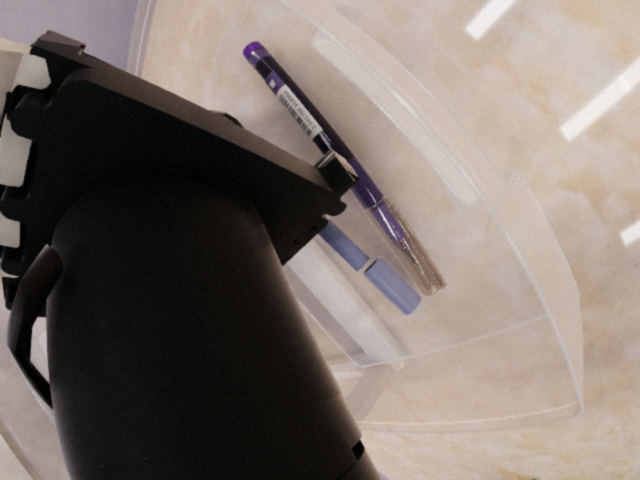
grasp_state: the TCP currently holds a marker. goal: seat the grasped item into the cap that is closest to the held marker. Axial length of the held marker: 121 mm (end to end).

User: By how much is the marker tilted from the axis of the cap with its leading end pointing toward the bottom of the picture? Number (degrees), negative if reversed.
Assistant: 0

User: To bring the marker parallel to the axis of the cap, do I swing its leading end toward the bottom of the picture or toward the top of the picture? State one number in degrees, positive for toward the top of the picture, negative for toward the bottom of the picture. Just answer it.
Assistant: 0

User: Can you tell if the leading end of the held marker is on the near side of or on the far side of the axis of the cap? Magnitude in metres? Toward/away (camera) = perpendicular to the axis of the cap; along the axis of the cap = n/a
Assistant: Unclear from this view: probably between 0.0180 m to the near side and 0.0100 m to the far side. I'd look again from closer, or from another side.

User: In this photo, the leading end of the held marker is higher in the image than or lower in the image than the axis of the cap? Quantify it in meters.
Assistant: lower, 0.0024 m

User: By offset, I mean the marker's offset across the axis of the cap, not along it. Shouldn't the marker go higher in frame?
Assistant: Yes
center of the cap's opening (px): [371, 265]
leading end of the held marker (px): [363, 265]
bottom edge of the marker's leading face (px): [356, 271]
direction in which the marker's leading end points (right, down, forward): [0.71, 0.69, -0.10]
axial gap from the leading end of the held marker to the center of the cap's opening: 0.0029 m
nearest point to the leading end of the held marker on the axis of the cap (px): [366, 261]
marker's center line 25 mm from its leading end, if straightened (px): [326, 228]
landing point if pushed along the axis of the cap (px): [367, 269]
